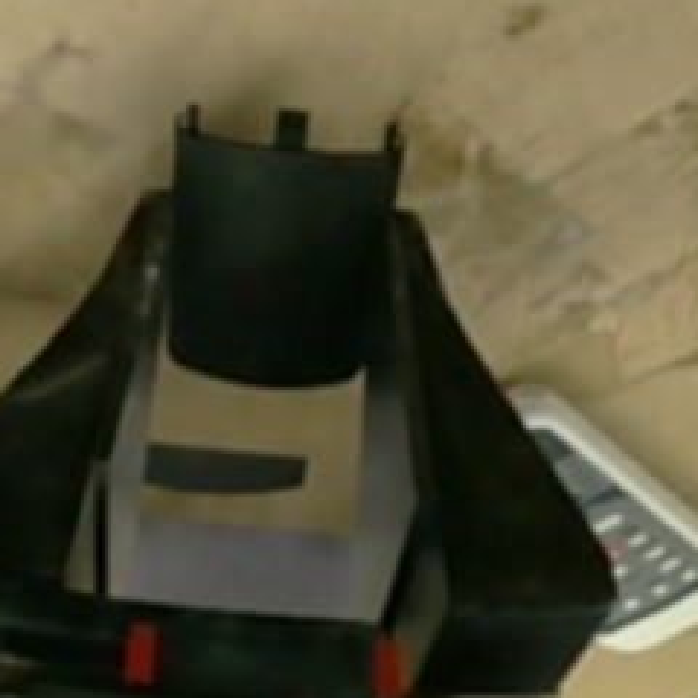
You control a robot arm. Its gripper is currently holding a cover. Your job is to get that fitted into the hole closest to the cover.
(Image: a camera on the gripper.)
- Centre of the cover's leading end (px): [261, 377]
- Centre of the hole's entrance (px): [201, 470]
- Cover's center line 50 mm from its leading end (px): [287, 169]
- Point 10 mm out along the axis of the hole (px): [203, 438]
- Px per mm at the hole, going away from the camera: 3.8
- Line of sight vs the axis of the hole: 39°
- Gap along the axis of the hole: 20.4 mm
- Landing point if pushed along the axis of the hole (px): [255, 444]
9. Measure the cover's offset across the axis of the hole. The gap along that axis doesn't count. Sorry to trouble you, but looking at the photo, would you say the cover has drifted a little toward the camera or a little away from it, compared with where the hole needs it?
away
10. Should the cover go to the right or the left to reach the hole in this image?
The left
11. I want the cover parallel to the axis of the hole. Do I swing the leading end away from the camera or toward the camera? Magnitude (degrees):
Toward, 1°
